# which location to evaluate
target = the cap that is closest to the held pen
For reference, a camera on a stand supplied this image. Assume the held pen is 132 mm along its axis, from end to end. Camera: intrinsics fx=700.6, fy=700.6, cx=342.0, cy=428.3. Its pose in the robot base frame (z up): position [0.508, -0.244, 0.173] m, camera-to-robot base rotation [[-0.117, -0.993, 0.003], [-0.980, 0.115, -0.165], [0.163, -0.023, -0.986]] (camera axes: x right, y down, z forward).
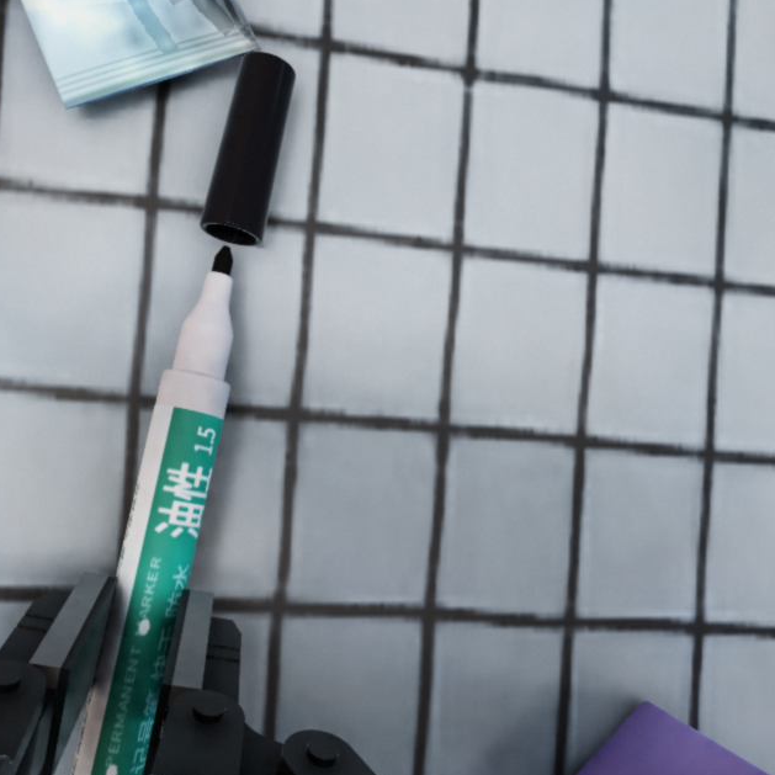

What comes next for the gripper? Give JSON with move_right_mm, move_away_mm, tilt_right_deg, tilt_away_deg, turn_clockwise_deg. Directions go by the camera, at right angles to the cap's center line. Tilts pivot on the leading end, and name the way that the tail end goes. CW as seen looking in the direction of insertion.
{"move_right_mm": 0.3, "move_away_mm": 2.7, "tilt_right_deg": 0, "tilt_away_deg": 4, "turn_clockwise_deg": 0}
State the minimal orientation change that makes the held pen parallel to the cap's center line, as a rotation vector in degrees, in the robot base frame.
[-1, -4, -1]
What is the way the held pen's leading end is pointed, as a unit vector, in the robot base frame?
[0.95, -0.32, -0.07]
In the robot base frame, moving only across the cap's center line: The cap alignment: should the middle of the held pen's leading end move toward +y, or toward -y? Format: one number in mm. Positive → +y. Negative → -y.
-0.2
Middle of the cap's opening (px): x=230, y=234
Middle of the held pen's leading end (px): x=226, y=247
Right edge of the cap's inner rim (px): x=256, y=241
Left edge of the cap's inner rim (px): x=205, y=227
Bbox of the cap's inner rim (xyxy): [206, 224, 255, 244]
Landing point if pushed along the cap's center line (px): x=230, y=231
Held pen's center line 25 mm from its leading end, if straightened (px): x=202, y=352
